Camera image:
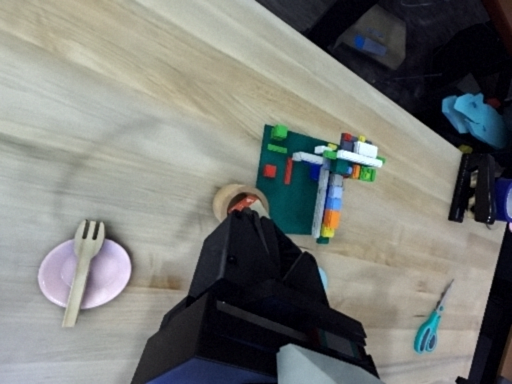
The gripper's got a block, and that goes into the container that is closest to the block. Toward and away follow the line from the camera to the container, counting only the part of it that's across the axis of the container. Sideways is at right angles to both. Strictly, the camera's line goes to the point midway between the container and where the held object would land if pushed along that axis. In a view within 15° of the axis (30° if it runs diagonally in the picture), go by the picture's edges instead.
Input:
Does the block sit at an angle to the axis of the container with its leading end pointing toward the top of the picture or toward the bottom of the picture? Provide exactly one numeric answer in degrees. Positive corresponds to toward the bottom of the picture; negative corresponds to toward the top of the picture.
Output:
0
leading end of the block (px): (245, 213)
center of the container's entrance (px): (246, 211)
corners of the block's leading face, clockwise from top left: (227, 210), (248, 195), (261, 216), (241, 232)
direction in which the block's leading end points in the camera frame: [-0.37, -0.08, 0.93]
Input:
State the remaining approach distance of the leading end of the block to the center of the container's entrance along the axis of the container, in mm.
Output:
Hard to tell at this size: roughly 0 to 20 mm. A closer look would help.
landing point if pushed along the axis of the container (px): (244, 213)
